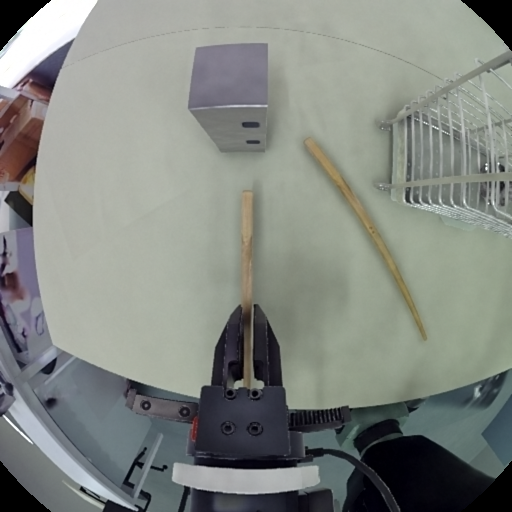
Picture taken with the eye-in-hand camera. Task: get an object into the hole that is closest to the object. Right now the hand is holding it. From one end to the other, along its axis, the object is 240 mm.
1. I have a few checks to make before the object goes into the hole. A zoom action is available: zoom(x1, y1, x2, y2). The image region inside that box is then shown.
zoom(200, 130, 330, 260)
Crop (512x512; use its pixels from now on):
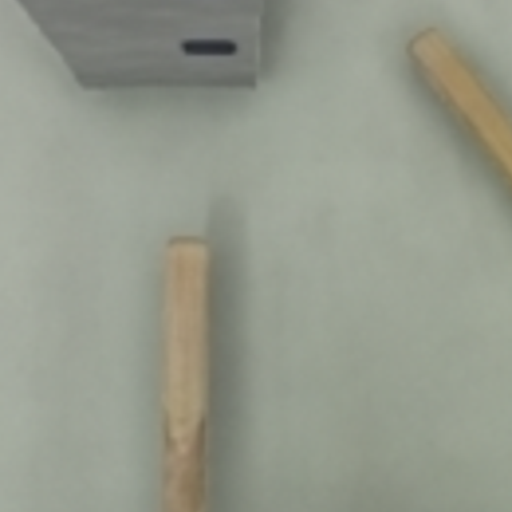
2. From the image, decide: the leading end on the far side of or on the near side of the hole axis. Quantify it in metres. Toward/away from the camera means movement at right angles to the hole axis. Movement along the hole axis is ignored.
Can't tell exactly from this view: somewhere between 0.001 m to the near side and 0.009 m to the far side. I'd look again from closer, or from another side.
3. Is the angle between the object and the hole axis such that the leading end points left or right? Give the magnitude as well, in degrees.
0°
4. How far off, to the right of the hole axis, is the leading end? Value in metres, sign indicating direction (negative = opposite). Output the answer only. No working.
-0.003
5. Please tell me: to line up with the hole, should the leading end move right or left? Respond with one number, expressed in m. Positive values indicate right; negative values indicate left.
0.003
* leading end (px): (187, 239)
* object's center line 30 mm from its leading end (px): (185, 415)
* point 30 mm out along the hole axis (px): (205, 218)
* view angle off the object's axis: 84°
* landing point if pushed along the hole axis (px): (191, 50)
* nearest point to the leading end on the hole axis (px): (205, 238)
